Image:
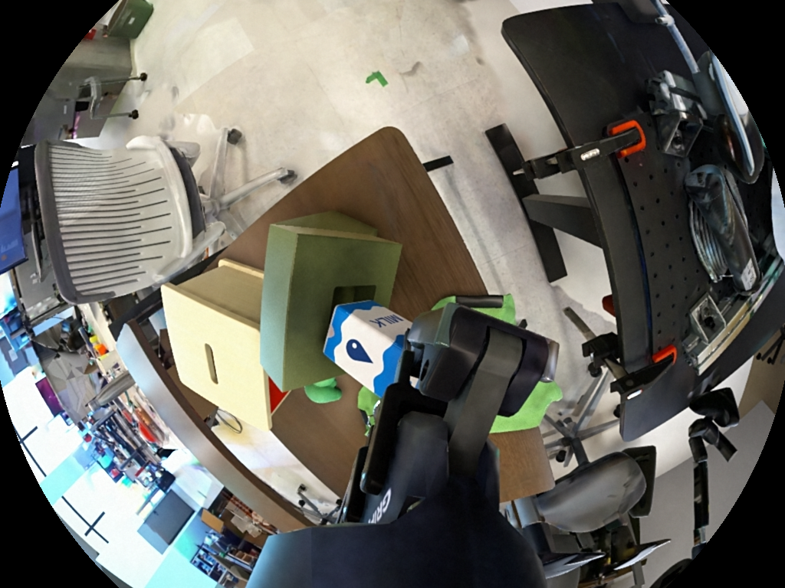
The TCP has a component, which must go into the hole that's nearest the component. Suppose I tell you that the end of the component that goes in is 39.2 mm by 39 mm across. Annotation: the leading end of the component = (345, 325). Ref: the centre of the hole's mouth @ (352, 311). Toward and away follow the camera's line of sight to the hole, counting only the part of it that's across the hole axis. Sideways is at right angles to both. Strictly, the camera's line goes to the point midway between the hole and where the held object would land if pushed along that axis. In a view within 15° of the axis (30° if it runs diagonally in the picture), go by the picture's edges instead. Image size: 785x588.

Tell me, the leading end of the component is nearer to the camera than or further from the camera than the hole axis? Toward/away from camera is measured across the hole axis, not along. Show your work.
Leading end at (345, 325), hole at (352, 311)
Gap along the axis ≈ 4.5 mm
Pushed straight in, it lands at (342, 322)
Its miss has a component of 2.7 px nearer to the camera
Scale that way ≈ 0.95 px/mm
Offset = 2.7 / 0.95 = 2.8 mm
Answer: Nearer
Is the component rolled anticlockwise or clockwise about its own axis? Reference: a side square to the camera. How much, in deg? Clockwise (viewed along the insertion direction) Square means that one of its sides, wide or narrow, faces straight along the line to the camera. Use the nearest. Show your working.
Across its leading end, its midline runs from (339, 347) to (352, 301)
Square to the camera, that would run from (331, 346) to (360, 303)
So it's rolled about 31° anticlockwise
Answer: Anticlockwise, 31°
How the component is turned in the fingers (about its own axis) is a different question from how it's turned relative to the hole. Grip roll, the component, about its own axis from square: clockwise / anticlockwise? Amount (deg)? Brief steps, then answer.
Across its leading end, its midline runs from (339, 347) to (352, 301)
Square in the fingers, that would run from (339, 347) to (353, 301)
So it's rolled about 2° anticlockwise
Answer: Anticlockwise, 2°
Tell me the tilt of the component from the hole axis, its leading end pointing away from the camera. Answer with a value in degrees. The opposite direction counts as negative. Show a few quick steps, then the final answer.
If it were straight, the component would be seen about 47° from end-on
It's seen about 57° from end-on
Its rear end leans 57 - 47 = 10° further from the camera, so its leading end points nearer to the camera
Answer: -10
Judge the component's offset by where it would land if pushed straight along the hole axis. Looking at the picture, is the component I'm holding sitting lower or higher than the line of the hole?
lower
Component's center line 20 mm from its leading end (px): (366, 339)
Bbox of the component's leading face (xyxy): [321, 299, 369, 352]
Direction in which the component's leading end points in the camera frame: [-0.78, -0.41, 0.47]
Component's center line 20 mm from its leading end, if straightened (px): (364, 337)
